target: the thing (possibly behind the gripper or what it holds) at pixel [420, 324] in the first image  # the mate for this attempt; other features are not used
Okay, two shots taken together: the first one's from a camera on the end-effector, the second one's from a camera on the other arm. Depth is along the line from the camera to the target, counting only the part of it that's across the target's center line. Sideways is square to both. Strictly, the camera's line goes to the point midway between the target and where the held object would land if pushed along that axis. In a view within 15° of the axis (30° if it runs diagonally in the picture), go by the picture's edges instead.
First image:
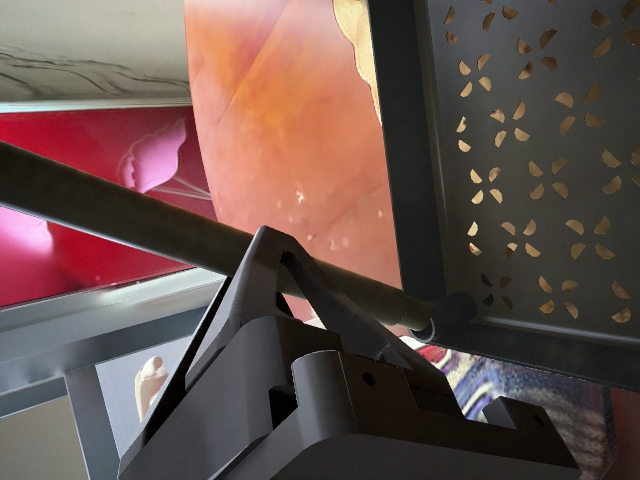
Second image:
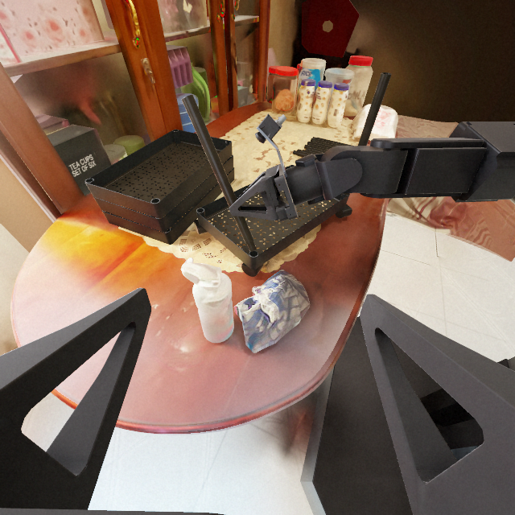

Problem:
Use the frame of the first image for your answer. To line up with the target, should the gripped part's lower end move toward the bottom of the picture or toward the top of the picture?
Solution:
Down
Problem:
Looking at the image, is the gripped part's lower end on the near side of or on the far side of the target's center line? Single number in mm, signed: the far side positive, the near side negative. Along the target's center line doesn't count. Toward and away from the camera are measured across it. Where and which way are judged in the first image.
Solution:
-6.1
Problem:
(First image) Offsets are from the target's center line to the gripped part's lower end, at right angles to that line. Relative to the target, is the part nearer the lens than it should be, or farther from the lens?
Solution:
Nearer
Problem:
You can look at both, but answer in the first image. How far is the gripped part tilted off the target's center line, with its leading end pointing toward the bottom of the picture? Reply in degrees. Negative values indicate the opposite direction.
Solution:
27
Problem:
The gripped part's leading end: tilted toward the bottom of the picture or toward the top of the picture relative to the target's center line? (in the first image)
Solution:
Down
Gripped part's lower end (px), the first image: (420, 316)
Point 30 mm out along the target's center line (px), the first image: (374, 344)
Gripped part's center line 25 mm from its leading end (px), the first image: (380, 302)
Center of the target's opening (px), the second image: (253, 253)
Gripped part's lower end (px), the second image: (253, 249)
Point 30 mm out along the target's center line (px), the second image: (253, 241)
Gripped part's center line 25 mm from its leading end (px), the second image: (248, 237)
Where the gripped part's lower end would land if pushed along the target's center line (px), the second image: (253, 251)
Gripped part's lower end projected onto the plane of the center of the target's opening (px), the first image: (425, 314)
